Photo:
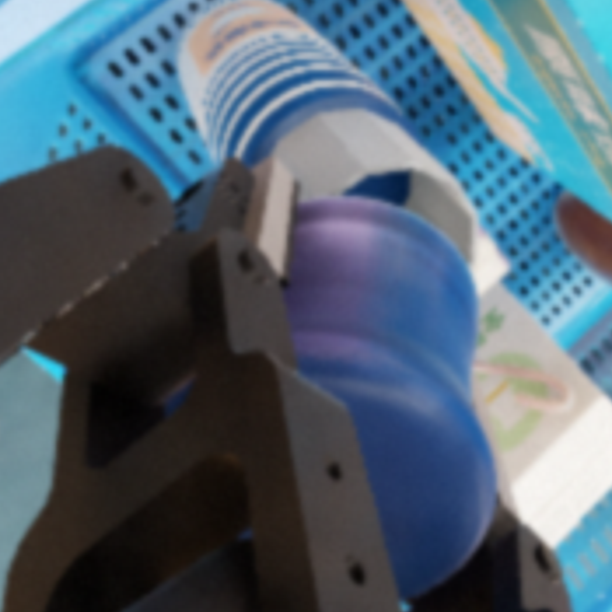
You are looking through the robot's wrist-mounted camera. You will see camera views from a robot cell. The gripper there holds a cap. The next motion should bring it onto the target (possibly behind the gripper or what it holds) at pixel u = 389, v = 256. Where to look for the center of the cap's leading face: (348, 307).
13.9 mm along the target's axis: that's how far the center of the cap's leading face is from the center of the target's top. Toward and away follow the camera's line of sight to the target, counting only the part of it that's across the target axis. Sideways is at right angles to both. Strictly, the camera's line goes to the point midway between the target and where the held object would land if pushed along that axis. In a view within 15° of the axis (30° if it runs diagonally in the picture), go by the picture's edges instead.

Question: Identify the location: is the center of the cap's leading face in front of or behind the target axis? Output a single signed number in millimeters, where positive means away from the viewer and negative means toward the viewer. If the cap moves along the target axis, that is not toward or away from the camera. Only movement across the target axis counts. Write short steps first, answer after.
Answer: Leading end at (348, 307), target at (389, 256)
Gap along the axis ≈ 13.9 mm
Pushed straight on, it lands at (326, 269)
Its miss has a component of 26.3 px toward the viewer
Scale that way ≈ 4.23 px/mm
Offset = 26.3 / 4.23 = 6.2 mm
=> -6.2

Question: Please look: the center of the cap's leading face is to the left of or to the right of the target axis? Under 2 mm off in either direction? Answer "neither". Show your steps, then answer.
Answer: Leading end at (348, 307), target at (389, 256)
Gap along the axis ≈ 13.9 mm
Pushed straight on, it lands at (326, 269)
Its miss has a component of 59.5 px to the left
Scale that way ≈ 5.17 px/mm
Offset = 59.5 / 5.17 = 11.5 mm
=> left

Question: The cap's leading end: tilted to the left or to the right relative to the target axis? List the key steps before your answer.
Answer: Leading end at (348, 307)
10 mm back along its center line: (340, 349)
If it were straight, that would be at (366, 338)
The difference has a component of 27.1 px to the left
At about 6.22 px/mm, that's 27.1 / 6.22 = 4.4 mm
Its tail end leans asin(4.4 / 10) = 26° that way, so its leading end points to the right
=> right
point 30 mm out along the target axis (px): (451, 341)
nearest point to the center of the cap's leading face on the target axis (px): (415, 292)
